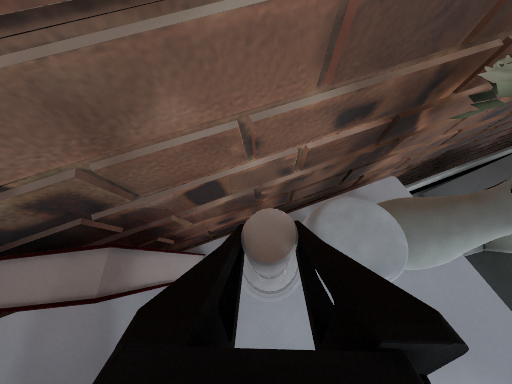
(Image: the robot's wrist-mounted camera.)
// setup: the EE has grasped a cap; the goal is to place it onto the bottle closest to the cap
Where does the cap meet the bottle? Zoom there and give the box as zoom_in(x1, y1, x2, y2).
zoom_in(220, 200, 320, 300)
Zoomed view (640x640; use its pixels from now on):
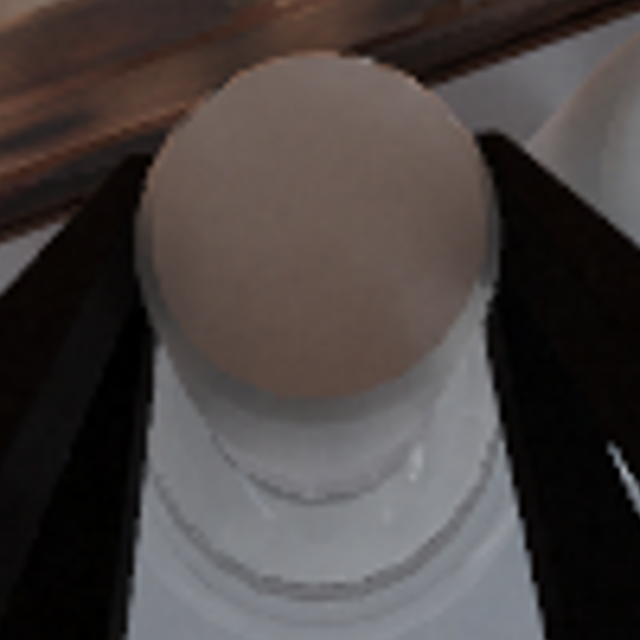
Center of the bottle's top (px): (314, 352)
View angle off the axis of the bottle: 1.9°
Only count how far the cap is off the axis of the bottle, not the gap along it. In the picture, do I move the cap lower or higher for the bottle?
Move it lower in the picture.
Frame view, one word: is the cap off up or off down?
up
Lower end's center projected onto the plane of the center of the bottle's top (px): (313, 302)
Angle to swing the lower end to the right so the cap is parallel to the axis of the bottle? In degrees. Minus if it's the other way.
0.7
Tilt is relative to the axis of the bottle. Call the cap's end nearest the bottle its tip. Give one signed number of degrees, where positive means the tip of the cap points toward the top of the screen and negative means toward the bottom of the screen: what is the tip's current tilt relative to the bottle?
-10.0
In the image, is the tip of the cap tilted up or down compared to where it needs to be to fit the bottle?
down
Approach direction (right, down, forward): [0.08, 0.41, 0.91]
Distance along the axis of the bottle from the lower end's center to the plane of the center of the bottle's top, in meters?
Can't tell exactly from nearly end-on: about 0.000 to 0.012 m. A side view would help.
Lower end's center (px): (313, 296)
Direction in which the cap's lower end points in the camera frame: [0.06, 0.56, 0.82]
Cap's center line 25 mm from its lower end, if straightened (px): (314, 273)
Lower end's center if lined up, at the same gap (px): (315, 350)
